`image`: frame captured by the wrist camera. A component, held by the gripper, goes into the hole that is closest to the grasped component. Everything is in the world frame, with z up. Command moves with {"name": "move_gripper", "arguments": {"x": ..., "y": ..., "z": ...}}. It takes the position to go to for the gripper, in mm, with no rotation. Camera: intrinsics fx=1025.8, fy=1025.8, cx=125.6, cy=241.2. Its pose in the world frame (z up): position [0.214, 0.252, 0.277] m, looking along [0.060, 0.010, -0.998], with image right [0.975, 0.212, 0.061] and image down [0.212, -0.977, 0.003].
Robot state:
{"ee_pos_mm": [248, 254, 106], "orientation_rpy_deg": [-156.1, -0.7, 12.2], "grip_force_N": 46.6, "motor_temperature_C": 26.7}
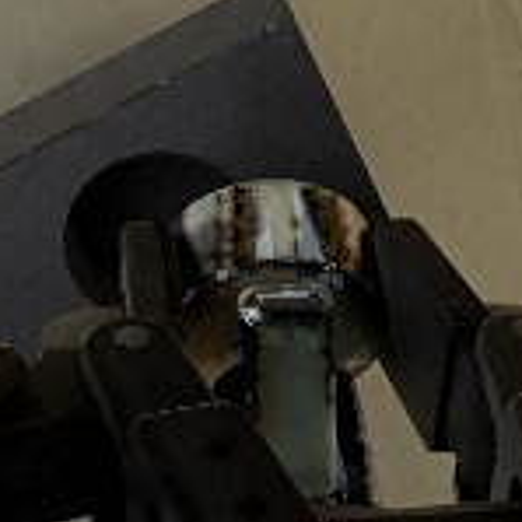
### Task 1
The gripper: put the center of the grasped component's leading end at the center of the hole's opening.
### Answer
{"name": "move_gripper", "arguments": {"x": 232, "y": 252, "z": 88}}

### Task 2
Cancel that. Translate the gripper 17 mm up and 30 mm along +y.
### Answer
{"name": "move_gripper", "arguments": {"x": 248, "y": 284, "z": 123}}
